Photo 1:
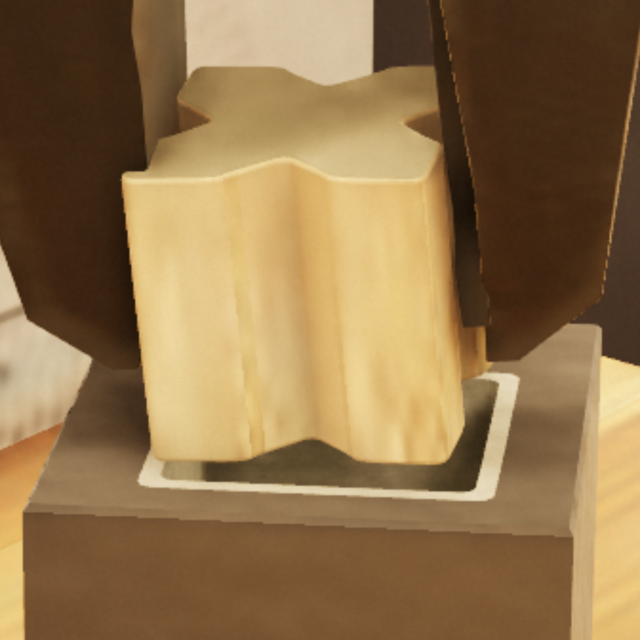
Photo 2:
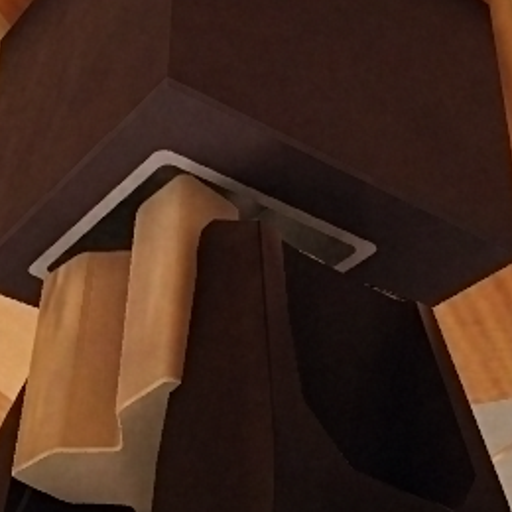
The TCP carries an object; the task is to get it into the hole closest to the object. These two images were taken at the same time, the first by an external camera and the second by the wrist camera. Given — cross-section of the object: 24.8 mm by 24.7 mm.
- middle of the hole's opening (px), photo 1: [335, 428]
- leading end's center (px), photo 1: [332, 398]
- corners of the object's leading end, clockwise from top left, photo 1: [223, 333], [505, 336], [450, 467], [149, 463]
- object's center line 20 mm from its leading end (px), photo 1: [311, 175]
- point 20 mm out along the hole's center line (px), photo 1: [338, 199]
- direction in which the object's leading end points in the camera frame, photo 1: [0.05, 0.92, 0.39]
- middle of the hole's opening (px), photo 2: [196, 260]
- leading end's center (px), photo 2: [194, 279]
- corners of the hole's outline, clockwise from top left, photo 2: [40, 271], [165, 161], [361, 249], [221, 339]
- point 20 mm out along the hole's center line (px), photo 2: [191, 424]
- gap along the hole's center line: 2.8 mm
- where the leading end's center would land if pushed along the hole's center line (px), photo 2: [194, 258]
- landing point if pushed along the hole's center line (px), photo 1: [332, 429]

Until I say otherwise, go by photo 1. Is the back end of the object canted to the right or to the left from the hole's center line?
left

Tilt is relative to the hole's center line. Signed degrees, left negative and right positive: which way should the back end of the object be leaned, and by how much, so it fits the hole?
+6°

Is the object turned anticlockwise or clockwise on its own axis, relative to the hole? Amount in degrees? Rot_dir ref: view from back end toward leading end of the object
clockwise, 6°

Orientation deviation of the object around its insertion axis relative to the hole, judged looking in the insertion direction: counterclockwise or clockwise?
clockwise

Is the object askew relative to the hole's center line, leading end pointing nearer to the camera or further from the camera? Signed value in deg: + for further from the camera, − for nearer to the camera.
+4

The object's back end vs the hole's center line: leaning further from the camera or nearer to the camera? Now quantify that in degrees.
nearer, 4°
